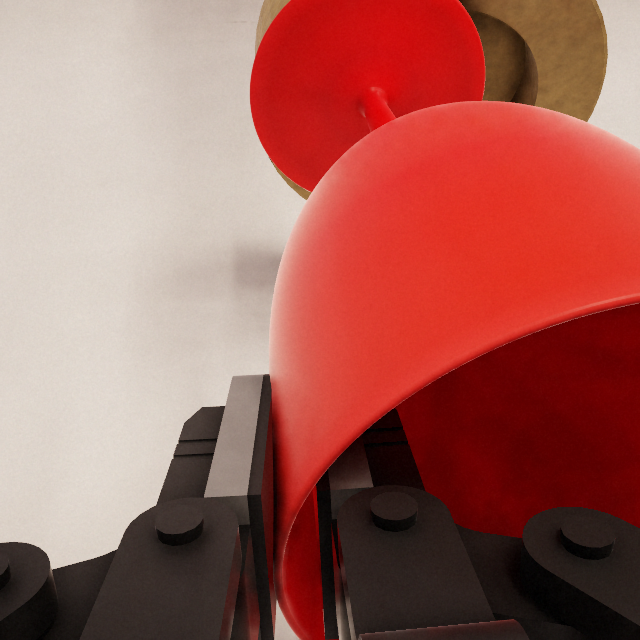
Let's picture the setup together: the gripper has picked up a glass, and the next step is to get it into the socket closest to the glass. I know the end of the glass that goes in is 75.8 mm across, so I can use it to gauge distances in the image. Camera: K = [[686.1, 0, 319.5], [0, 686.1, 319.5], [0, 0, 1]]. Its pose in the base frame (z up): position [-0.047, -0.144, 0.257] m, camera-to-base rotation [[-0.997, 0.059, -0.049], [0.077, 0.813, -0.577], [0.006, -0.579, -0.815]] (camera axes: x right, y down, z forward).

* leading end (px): [367, 94]
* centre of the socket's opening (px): [429, 109]
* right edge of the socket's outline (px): [538, 79]
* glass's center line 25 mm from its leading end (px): [383, 124]
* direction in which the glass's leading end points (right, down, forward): [-0.12, -0.61, 0.78]
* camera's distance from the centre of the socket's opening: 26.2 cm
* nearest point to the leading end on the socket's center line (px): [437, 139]
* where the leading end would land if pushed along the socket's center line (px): [362, 63]
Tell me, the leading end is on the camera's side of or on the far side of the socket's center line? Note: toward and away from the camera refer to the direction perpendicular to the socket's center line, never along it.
camera's side
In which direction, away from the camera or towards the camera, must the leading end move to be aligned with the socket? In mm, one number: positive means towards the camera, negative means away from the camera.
-26.4
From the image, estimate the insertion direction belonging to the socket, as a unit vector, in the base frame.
[0.00, -1.00, 0.00]
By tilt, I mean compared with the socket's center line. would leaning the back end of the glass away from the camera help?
yes
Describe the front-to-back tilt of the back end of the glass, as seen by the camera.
Leaning toward the camera
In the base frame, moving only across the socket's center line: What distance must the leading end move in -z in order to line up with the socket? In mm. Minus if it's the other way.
20.0
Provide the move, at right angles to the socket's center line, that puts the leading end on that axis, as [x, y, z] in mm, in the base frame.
[-25.7, 0.0, -20.0]
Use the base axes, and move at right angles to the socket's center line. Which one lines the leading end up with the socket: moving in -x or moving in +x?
-x
